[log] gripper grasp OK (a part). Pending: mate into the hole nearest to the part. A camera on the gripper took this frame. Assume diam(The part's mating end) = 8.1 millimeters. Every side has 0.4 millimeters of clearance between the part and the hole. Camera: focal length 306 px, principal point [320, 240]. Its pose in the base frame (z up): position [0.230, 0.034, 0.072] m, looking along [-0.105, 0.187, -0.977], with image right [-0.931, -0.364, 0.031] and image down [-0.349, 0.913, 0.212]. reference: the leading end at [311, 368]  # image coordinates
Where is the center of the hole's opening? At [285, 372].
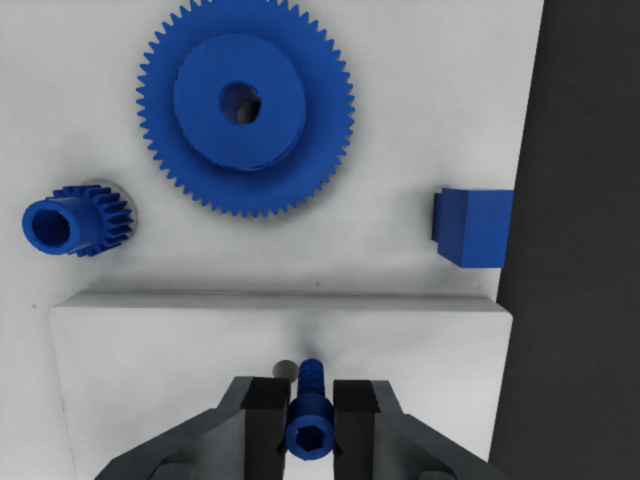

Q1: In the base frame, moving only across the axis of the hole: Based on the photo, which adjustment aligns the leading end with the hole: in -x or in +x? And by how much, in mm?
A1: +x, 6.9 mm

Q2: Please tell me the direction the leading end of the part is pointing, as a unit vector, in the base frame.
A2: [-0.03, 0.04, -1.00]

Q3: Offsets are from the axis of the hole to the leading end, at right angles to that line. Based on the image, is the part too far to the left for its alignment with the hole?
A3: No

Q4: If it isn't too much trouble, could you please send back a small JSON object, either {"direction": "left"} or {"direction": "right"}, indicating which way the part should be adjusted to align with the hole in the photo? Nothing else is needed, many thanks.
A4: {"direction": "left"}

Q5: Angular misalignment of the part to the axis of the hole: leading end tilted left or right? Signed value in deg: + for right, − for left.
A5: 1

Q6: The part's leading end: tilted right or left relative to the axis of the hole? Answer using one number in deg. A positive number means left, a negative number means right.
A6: -1

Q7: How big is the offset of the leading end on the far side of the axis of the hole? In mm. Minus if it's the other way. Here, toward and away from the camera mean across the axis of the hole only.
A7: -3.4

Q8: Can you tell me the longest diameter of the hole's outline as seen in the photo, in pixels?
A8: 27 px

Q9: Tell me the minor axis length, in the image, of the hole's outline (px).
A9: 24 px

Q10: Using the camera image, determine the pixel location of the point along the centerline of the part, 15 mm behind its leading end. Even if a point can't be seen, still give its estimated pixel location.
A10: [310, 400]

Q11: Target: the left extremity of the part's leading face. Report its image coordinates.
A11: [298, 368]

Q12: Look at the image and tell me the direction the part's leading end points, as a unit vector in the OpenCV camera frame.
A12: [-0.02, -0.17, 0.99]

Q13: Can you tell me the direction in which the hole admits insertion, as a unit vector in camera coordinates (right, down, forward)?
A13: [-0.03, -0.21, 0.98]

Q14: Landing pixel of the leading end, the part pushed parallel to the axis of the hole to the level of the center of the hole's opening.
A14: [311, 364]

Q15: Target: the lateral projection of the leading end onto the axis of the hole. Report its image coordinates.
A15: [285, 377]

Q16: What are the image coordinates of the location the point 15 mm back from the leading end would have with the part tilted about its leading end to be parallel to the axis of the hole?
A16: [311, 402]
